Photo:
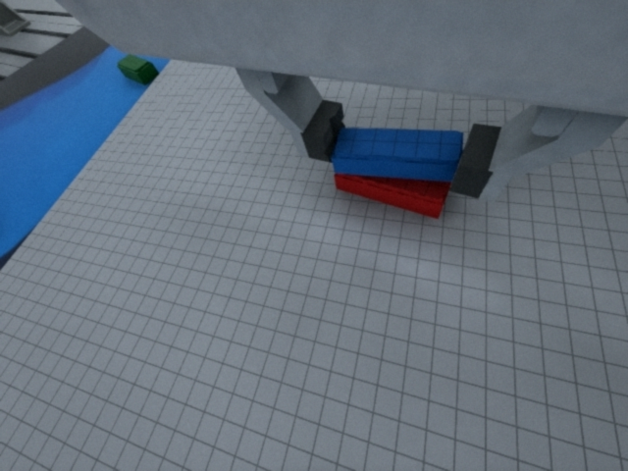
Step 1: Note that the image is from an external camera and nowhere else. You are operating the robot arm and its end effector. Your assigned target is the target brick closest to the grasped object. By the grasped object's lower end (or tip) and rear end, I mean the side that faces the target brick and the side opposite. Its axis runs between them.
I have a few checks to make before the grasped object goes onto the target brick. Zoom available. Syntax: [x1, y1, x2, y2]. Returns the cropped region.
[270, 60, 500, 290]
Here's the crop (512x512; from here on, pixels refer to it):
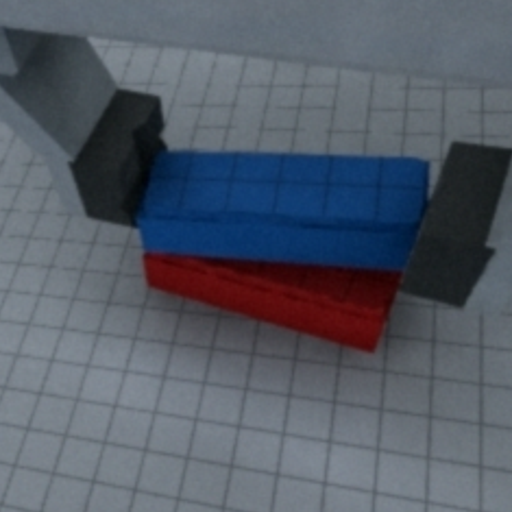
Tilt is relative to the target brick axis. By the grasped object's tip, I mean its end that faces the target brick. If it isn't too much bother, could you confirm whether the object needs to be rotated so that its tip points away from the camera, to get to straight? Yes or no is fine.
No
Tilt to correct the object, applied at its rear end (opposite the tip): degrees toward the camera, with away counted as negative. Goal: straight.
-4°
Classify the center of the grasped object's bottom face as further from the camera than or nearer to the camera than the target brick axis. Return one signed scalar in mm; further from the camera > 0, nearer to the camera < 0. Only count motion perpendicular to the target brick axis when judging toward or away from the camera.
3
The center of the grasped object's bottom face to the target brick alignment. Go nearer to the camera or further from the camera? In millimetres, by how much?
Nearer, 3 mm
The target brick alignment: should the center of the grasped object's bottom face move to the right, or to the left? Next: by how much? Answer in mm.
Left, 1 mm
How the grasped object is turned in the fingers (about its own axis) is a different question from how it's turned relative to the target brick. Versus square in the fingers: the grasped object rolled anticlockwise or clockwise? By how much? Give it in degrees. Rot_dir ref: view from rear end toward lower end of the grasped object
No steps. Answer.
Anticlockwise, 12 degrees
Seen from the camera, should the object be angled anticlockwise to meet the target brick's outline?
No
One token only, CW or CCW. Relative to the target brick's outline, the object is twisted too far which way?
CCW
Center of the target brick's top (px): (269, 251)
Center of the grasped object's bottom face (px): (275, 226)
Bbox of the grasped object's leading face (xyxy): [143, 187, 417, 271]
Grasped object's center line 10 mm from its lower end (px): (278, 188)
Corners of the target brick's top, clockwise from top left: (174, 199), (405, 254), (382, 313), (145, 248)
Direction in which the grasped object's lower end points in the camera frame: [0.21, 0.41, 0.89]
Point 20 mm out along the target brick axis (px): (276, 169)
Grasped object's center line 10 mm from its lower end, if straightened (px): (279, 185)
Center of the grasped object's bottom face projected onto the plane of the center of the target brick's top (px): (274, 240)
